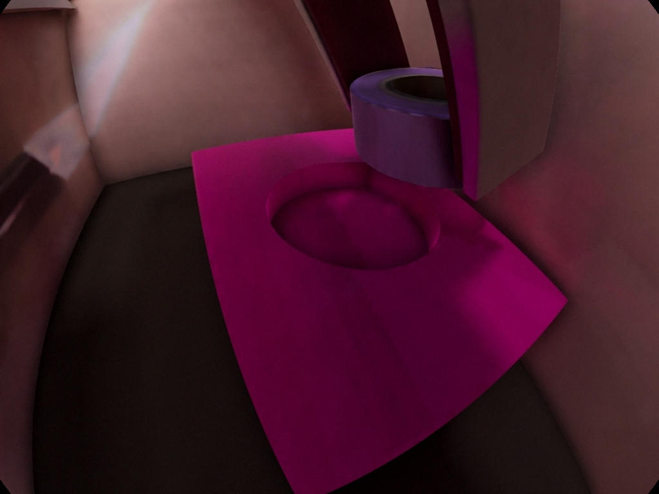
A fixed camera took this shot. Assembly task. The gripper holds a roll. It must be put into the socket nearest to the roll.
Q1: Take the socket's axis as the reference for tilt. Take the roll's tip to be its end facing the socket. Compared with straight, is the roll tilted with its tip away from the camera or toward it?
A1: It's tilted with its tip away from the camera.
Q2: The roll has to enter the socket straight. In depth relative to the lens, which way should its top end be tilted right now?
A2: Away from the lens
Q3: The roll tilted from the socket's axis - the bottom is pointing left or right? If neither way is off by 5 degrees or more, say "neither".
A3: Right
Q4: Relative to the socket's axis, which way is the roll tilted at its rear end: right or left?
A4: Left
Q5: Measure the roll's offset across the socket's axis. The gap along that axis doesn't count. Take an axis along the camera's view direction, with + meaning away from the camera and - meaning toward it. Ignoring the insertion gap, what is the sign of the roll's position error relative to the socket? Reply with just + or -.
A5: +
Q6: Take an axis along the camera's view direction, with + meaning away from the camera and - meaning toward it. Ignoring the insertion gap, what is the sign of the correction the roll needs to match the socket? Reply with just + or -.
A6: -
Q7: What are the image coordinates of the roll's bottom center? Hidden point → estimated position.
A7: [431, 140]
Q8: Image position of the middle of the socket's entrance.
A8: [356, 199]
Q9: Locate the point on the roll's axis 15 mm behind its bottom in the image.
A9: [435, 91]
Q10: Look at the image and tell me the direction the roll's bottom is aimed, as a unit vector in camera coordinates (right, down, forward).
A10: [0.13, 0.65, 0.75]
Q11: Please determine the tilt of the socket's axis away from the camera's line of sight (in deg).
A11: 56.8 degrees
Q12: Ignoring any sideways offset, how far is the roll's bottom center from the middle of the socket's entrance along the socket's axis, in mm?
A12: 17.2 mm
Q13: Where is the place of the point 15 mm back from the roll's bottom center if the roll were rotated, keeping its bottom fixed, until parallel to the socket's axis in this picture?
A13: [444, 91]
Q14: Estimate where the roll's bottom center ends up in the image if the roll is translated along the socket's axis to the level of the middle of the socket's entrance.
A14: [417, 189]
